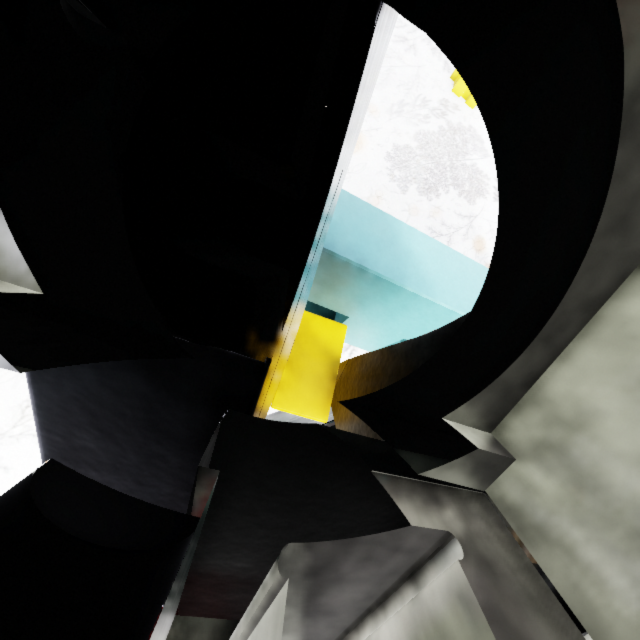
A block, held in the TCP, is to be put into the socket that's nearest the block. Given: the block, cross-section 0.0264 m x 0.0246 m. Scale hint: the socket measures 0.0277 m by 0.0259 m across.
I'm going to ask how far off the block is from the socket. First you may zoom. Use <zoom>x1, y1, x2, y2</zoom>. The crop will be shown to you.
<zoom>220, 260, 420, 460</zoom>
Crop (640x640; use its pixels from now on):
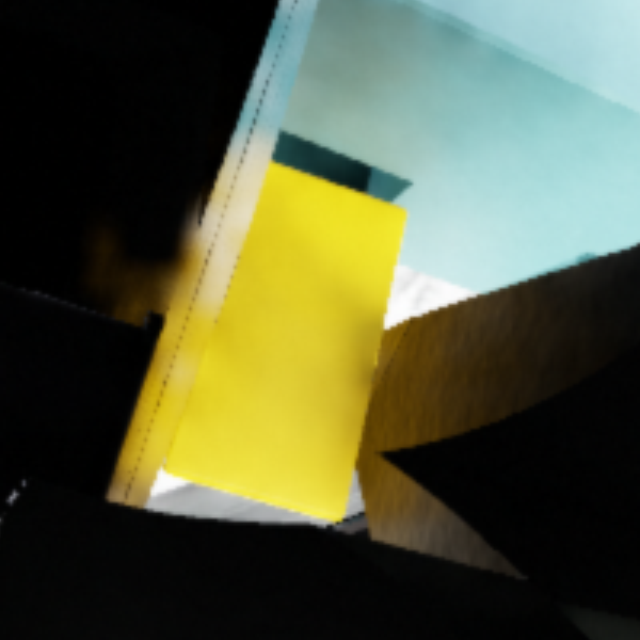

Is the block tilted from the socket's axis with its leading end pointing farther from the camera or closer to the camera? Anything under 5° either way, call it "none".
none

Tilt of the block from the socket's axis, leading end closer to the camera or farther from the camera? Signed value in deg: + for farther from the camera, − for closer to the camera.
-1.6

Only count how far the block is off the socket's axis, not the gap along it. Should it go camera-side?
Yes.

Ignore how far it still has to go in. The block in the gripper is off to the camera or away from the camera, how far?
Away from the camera, 4 mm.

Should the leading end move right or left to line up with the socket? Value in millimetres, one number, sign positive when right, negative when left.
-2

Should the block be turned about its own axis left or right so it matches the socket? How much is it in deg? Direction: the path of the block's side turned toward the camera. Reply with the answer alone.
right, 4.5°

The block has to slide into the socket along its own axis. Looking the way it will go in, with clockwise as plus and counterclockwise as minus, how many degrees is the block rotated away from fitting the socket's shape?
-4.5°

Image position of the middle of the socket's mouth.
[316, 183]

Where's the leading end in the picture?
[321, 208]

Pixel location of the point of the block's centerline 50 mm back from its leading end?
[242, 491]

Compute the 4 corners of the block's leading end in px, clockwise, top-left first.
[267, 157], [409, 207], [365, 248], [246, 208]

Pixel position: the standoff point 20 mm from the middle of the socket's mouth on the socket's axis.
[289, 283]

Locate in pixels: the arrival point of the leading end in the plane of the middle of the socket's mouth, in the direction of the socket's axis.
[324, 196]

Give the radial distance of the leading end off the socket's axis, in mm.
5 mm
